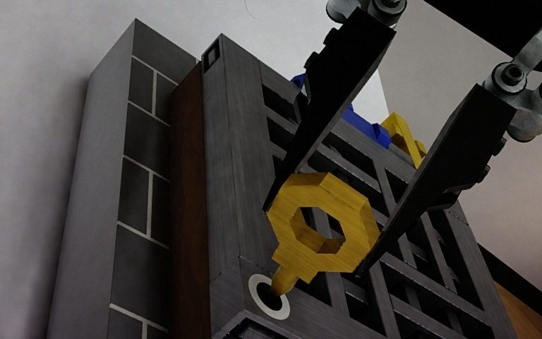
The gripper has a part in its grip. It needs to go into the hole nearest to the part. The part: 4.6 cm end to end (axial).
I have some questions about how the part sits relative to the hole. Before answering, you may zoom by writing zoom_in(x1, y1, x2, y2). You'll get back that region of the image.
zoom_in(240, 169, 410, 339)
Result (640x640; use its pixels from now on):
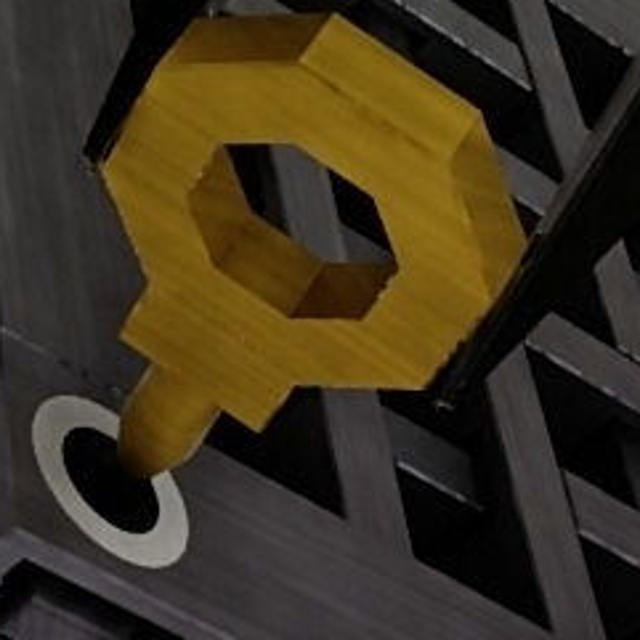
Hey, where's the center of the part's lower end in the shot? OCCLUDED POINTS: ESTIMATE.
(139, 457)
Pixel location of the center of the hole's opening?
(111, 479)
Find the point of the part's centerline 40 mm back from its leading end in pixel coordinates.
(355, 137)
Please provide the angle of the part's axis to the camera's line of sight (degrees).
37°
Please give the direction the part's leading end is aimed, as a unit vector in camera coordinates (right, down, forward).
[-0.34, 0.62, 0.71]
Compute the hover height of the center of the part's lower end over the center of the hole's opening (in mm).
3.0 mm
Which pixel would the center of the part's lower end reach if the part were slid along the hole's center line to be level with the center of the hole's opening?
(112, 481)
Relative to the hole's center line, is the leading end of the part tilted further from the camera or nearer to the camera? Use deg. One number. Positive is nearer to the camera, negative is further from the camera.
-23
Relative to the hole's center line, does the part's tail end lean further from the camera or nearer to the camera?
Nearer
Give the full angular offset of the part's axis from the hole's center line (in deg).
25°
